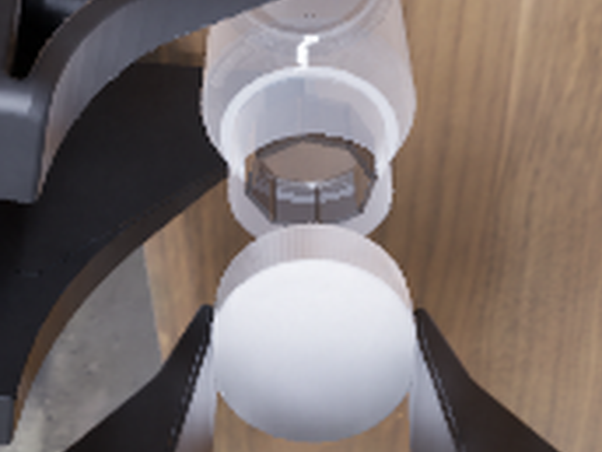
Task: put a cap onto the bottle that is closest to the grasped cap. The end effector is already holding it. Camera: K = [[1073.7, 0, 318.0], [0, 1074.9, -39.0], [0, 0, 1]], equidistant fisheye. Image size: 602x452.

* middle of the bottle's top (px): x=310, y=186
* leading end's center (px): x=312, y=313
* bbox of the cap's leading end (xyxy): [214, 223, 410, 397]
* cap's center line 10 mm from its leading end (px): x=313, y=336
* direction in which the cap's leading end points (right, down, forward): [-0.01, -0.11, 0.99]
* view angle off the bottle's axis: 44.1°
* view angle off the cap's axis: 25.1°
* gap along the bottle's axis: 21.7 mm
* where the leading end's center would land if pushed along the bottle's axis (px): x=310, y=231
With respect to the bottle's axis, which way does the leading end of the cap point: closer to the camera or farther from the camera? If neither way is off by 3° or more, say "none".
farther
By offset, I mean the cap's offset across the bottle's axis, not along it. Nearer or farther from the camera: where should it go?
nearer
